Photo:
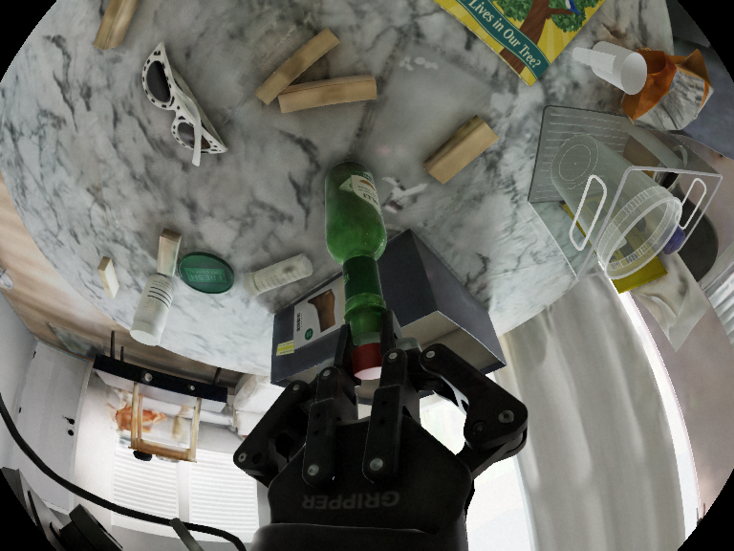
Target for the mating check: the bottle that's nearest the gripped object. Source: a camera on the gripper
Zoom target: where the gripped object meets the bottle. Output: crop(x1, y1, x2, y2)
crop(320, 300, 420, 400)
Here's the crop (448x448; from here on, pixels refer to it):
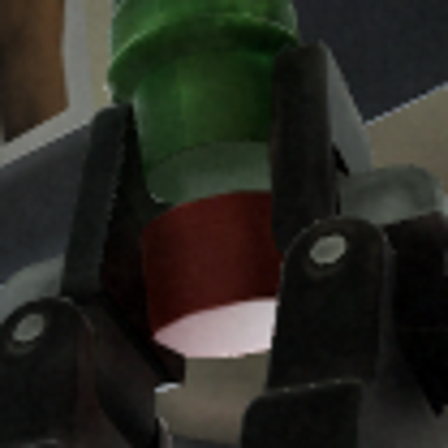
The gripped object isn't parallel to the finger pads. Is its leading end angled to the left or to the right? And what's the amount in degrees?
0°
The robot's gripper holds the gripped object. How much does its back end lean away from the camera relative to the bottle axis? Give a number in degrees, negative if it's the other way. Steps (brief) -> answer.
If it were straight, the gripped object would be seen about 66° from end-on
It's seen about 68° from end-on
Its back end leans 68 - 66 = 2° further from the camera, so its leading end points nearer to the camera
Final answer: 2
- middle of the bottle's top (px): [220, 176]
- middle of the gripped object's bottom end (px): [229, 226]
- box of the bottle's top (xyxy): [144, 140, 297, 209]
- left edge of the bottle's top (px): [143, 186]
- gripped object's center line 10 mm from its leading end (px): [241, 297]
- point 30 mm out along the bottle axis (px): [248, 392]
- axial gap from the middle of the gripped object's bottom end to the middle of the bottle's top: 7.0 mm
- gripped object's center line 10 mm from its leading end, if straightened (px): [239, 297]
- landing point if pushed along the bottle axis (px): [223, 178]
